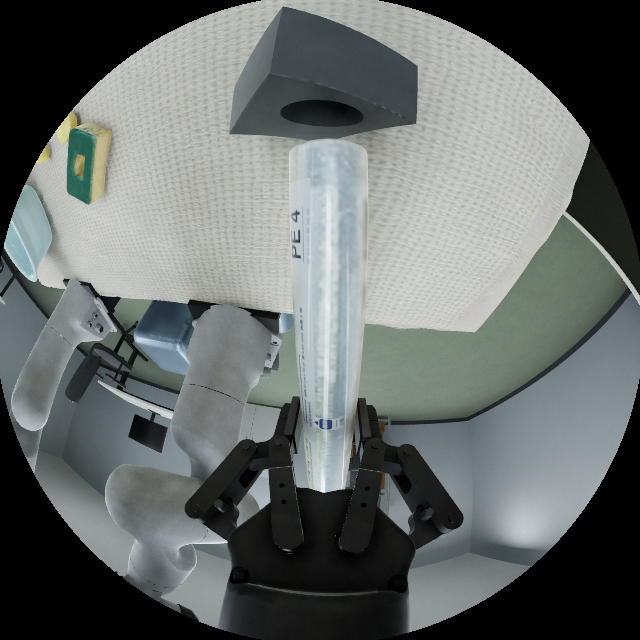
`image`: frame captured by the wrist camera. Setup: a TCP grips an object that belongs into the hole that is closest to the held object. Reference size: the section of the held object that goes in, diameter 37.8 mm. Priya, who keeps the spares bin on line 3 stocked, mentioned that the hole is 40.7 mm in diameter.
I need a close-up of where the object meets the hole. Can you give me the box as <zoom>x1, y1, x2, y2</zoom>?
<zoom>140, 0, 520, 380</zoom>
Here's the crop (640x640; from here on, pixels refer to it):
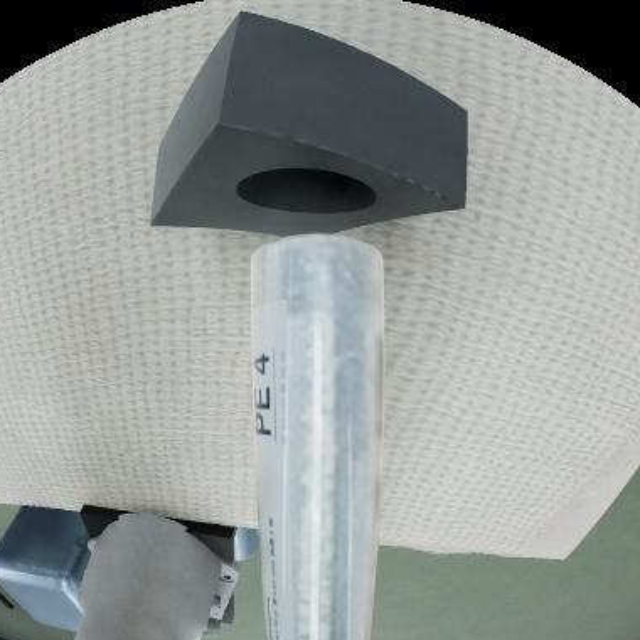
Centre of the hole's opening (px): (306, 193)
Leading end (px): (316, 255)
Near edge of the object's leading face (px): (319, 230)
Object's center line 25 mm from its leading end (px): (318, 334)
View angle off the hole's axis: 69°
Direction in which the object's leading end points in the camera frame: [-0.01, -0.93, -0.37]
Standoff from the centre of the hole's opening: 21 mm
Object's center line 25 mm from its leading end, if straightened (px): (310, 334)
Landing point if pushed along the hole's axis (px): (321, 194)
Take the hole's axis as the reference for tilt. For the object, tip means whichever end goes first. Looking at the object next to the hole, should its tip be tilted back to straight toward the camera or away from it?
Its tip should be tilted back toward the camera.
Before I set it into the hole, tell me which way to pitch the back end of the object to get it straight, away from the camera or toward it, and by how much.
Away from the camera by 10°
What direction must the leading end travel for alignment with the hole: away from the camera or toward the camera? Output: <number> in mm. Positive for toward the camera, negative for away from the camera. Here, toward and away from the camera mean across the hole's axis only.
0
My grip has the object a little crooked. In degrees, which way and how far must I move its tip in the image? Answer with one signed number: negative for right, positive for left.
-5°
